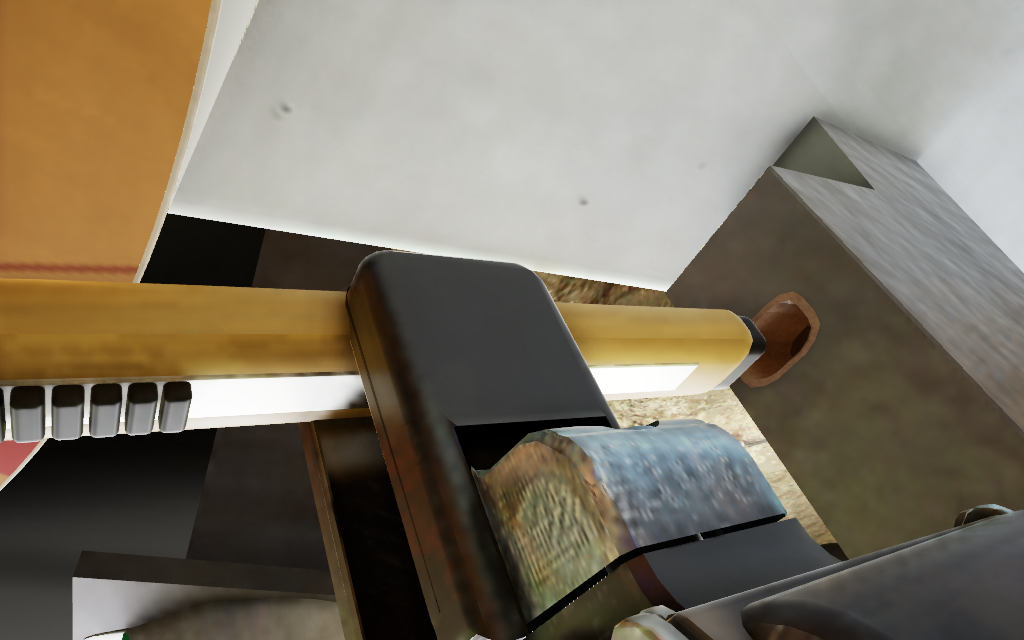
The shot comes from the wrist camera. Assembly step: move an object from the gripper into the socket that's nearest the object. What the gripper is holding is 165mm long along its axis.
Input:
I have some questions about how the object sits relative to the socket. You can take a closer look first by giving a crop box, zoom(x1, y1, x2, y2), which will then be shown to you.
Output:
zoom(540, 200, 910, 570)
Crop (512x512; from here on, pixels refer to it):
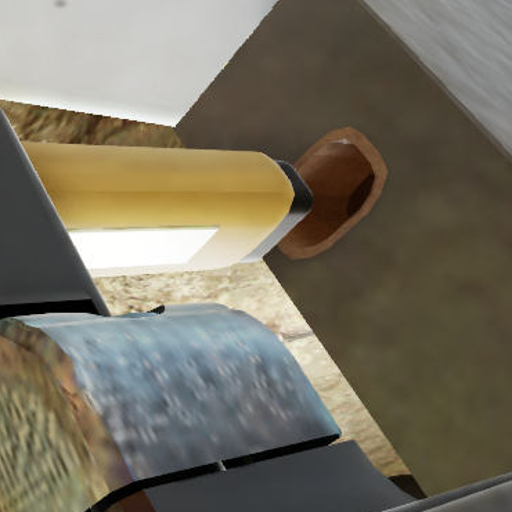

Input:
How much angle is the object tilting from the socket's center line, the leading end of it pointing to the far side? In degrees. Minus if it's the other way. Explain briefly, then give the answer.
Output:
Leading end at [275, 211]
20 mm back along its center line: [149, 213]
If it were straight, that would be at [152, 215]
The difference has a component of 2.3 px to the far side
At about 7.17 px/mm, that's 2.3 / 7.17 = 0.3 mm
Its tail end leans asin(0.3 / 20) = 1° that way, so its leading end points to the near side
Answer: -1

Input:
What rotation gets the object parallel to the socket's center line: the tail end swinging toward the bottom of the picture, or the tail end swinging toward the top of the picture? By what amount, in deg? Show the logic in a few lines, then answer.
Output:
Leading end at [275, 211]
20 mm back along its center line: [149, 213]
If it were straight, that would be at [152, 215]
The difference has a component of 1.8 px toward the top of the picture
At about 9.75 px/mm, that's 1.8 / 9.75 = 0.2 mm
Its tail end leans asin(0.2 / 20) = 1° that way, so its leading end points toward the bottom of the picture
Answer: Down, 1°

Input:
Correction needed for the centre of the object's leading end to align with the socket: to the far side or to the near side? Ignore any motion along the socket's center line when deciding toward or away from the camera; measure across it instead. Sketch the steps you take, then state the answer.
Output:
Leading end at [275, 211], socket at [321, 195]
Gap along the axis ≈ 15.7 mm
Pushed straight in, it lands at [354, 209]
Its miss has a component of 33.0 px to the near side
Scale that way ≈ 7.13 px/mm
Offset = 33.0 / 7.13 = 4.6 mm
Answer: Far side
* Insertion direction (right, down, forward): [0.82, 0.01, 0.57]
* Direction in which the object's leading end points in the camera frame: [0.83, 0.02, 0.55]
